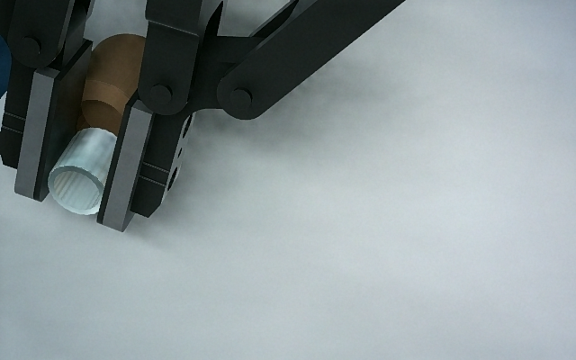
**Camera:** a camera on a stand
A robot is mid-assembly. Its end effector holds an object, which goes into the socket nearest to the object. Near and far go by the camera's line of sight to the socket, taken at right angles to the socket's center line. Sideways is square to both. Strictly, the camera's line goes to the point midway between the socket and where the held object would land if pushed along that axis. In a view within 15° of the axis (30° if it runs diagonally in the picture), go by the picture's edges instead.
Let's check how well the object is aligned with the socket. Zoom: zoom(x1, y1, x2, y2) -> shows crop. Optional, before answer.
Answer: zoom(20, 70, 190, 240)
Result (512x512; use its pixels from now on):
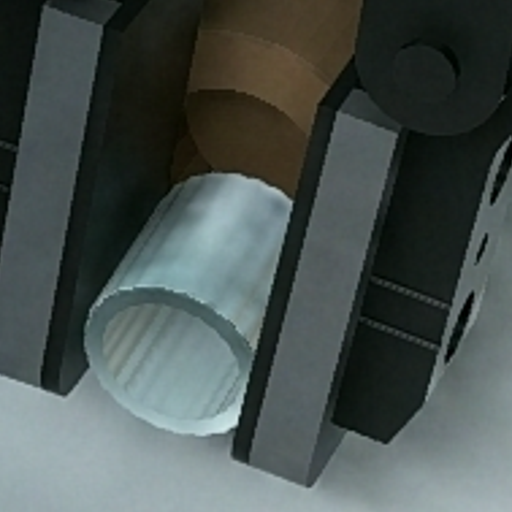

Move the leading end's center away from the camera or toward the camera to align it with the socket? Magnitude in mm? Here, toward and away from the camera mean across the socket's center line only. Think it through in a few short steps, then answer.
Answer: Leading end at (245, 243), socket at (234, 175)
Gap along the axis ≈ 2.0 mm
Pushed straight in, it lands at (253, 232)
Its miss has a component of 35.0 px away from the camera
Scale that way ≈ 9.59 px/mm
Offset = 35.0 / 9.59 = 3.6 mm
Final answer: Toward, 3.6 mm

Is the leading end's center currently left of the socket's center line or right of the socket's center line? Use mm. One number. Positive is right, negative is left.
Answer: +4.1

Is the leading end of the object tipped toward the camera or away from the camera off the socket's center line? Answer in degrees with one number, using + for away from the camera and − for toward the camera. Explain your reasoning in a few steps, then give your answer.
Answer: Leading end at (245, 243)
10 mm back along its center line: (201, 314)
If it were straight, that would be at (203, 301)
The difference has a component of 12.4 px away from the camera
At about 9.64 px/mm, that's 12.4 / 9.64 = 1.3 mm
Its back end leans asin(1.3 / 10) = 7° that way, so its leading end points toward the camera
Final answer: -7

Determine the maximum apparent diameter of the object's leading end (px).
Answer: 188 px

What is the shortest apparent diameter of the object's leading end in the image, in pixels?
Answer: 134 px

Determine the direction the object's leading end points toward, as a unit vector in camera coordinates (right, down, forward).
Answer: [0.28, -0.60, 0.75]
